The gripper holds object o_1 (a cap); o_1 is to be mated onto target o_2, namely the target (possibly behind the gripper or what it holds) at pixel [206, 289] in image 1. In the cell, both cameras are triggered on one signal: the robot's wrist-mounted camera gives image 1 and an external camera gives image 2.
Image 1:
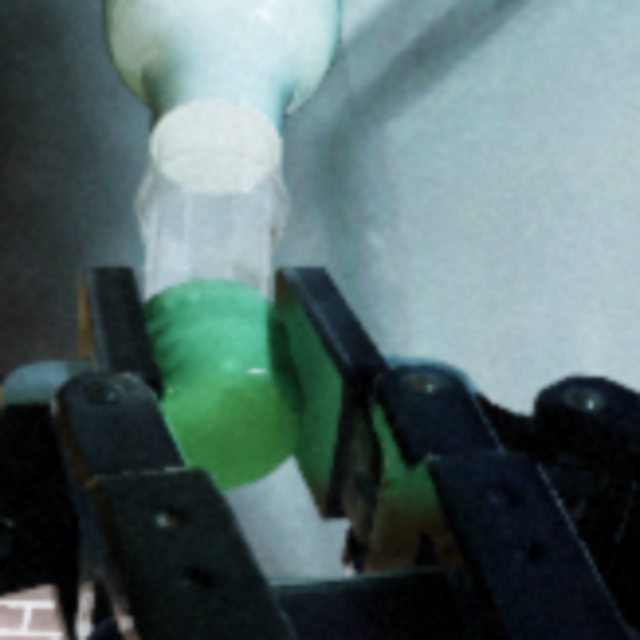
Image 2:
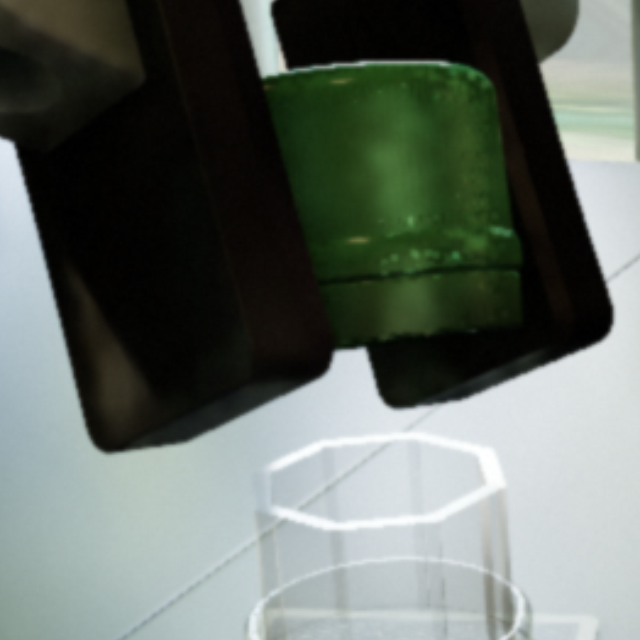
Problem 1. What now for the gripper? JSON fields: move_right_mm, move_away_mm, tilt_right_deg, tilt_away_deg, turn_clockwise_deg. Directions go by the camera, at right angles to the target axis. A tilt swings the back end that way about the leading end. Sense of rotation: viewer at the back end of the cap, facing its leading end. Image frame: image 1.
{"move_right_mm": 0.2, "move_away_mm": 0.3, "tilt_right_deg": -12, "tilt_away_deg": 14, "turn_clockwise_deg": 0}
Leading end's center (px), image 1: (200,344)
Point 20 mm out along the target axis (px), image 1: (198,396)
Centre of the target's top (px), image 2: (376,478)
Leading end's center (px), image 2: (360,345)
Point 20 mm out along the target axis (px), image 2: (356,230)
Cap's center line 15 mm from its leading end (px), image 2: (338,150)
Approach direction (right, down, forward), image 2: [0.06, 0.94, 0.33]
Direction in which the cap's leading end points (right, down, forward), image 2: [0.11, 0.99, 0.01]
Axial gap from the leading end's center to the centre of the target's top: 11.0 mm
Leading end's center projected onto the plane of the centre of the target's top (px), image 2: (371,478)
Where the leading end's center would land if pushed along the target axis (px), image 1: (204,288)
